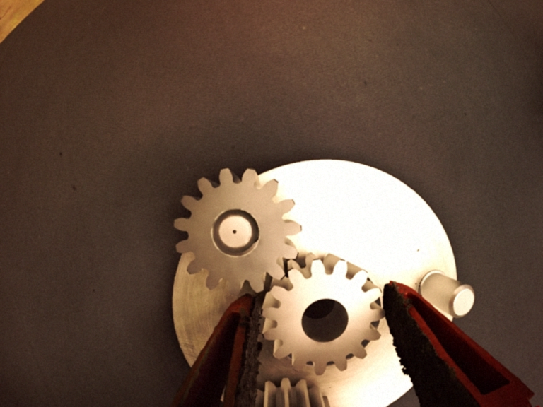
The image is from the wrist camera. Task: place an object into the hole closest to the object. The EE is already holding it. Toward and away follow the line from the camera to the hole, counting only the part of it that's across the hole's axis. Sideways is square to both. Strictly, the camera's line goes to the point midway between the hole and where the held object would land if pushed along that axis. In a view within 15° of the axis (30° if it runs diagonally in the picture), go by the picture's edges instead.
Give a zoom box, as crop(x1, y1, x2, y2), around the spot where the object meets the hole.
crop(170, 117, 460, 407)
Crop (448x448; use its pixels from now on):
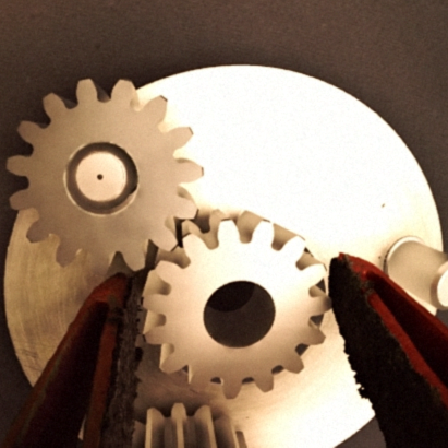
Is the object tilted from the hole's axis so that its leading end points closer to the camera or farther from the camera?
Farther
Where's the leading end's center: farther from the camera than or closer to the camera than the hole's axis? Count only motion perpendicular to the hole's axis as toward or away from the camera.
Closer
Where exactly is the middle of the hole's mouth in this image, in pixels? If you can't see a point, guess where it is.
(241, 311)
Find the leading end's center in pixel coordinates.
(226, 285)
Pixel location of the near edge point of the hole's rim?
(206, 233)
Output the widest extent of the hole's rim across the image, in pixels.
176 px
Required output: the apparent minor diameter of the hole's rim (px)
155 px
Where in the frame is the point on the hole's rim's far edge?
(270, 376)
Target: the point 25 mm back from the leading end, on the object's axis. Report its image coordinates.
(239, 314)
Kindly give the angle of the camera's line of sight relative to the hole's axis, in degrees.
25°
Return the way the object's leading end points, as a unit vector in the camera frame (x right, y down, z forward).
[0.05, 0.09, 0.99]
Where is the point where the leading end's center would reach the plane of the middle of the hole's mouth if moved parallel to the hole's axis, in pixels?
(225, 281)
